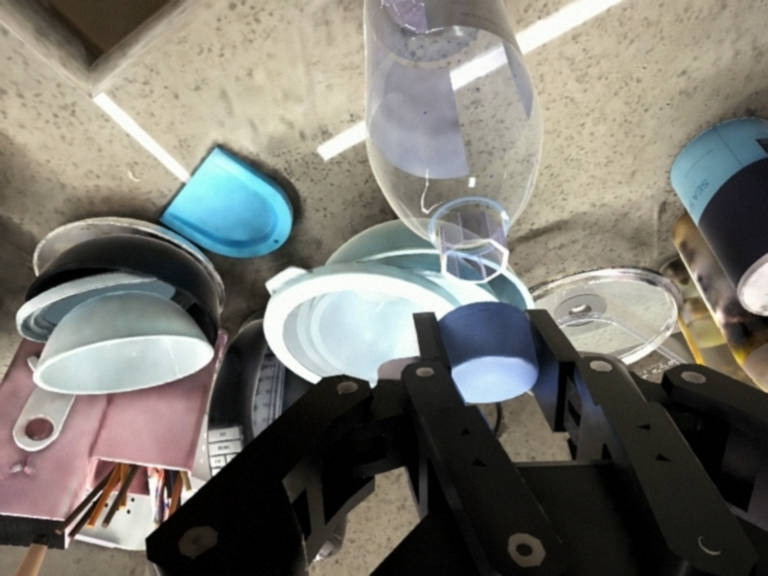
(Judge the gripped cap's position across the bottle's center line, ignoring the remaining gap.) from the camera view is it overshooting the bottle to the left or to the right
to the left
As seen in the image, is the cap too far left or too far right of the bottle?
Too far left
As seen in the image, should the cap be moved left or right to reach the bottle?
Right
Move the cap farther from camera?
Yes
